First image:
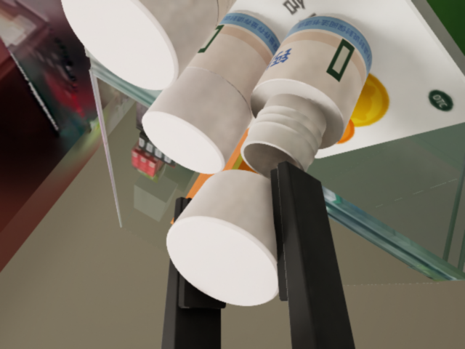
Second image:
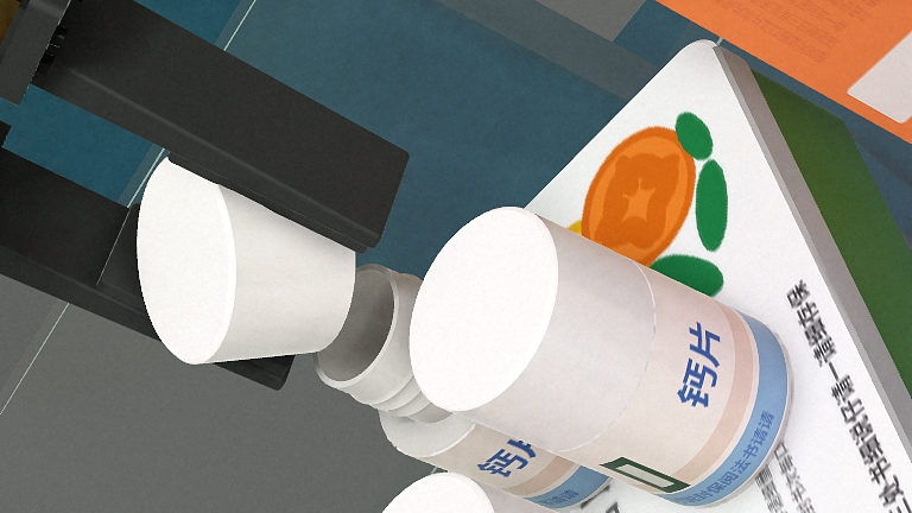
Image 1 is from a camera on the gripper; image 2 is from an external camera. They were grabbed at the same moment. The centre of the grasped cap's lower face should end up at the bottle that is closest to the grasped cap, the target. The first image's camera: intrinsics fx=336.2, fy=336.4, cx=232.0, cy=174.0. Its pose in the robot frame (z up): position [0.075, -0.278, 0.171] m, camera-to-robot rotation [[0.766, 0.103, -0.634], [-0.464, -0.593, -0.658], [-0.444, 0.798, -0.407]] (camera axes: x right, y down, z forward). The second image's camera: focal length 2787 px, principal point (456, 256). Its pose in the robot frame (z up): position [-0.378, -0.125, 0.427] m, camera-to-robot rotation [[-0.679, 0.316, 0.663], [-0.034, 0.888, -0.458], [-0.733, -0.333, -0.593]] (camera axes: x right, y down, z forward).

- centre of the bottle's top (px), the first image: (271, 163)
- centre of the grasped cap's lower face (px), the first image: (247, 213)
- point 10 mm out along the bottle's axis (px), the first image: (260, 185)
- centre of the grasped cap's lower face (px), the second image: (304, 248)
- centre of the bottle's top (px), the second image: (354, 325)
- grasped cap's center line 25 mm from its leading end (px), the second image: (189, 257)
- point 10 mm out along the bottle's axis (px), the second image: (316, 308)
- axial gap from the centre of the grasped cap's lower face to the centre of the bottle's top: 18.5 mm
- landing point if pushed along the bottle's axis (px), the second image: (375, 280)
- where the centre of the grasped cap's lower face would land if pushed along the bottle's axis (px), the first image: (267, 174)

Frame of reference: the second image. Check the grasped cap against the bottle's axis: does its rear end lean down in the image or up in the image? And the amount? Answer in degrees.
down, 24°

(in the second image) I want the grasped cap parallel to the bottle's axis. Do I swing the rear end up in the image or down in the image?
up

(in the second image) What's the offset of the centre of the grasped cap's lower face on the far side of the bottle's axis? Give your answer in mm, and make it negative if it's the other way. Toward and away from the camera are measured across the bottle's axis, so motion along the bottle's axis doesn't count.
-0.6

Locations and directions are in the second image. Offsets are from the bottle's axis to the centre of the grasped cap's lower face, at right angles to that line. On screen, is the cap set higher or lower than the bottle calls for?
higher

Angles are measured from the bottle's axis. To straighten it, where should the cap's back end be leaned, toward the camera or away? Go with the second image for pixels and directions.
It should be leaned toward the camera.

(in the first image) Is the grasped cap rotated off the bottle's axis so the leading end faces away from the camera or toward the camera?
away

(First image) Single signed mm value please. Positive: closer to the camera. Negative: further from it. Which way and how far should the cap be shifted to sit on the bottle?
9.8
